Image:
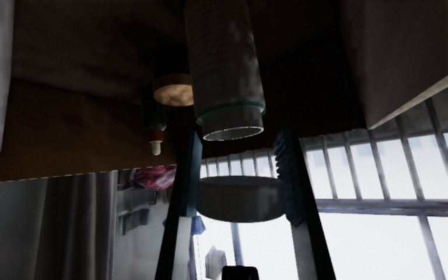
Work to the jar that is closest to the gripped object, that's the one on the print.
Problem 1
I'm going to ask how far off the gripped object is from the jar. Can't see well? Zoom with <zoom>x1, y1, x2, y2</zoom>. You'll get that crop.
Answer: <zoom>150, 90, 320, 260</zoom>
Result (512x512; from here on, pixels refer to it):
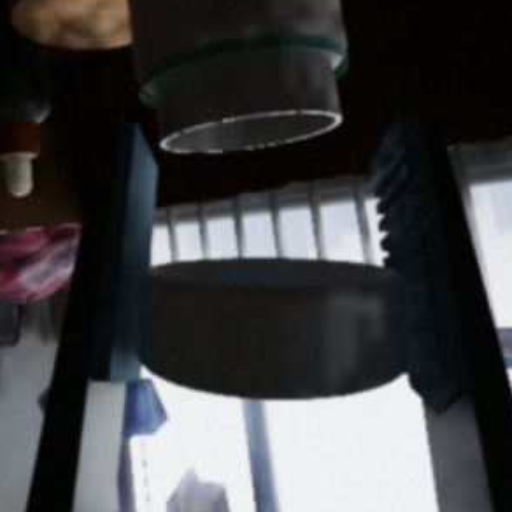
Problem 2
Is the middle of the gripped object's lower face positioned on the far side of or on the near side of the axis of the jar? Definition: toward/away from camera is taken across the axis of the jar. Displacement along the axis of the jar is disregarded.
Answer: Near side
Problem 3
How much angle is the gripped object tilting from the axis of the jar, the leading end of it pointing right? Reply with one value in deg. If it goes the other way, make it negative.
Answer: +7
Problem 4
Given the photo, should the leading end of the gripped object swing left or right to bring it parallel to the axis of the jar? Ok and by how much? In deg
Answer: 7° left
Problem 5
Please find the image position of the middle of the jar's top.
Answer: [250, 135]
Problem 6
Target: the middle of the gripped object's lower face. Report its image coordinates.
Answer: [268, 268]
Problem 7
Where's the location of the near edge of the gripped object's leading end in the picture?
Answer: [271, 288]
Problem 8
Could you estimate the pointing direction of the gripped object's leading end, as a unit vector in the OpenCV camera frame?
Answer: [0.00, -0.99, 0.13]
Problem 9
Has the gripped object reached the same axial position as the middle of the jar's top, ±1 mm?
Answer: No
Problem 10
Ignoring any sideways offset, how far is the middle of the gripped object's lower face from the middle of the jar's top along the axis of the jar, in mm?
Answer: 29 mm
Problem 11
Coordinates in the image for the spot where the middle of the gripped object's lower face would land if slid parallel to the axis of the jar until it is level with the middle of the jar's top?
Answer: [247, 121]
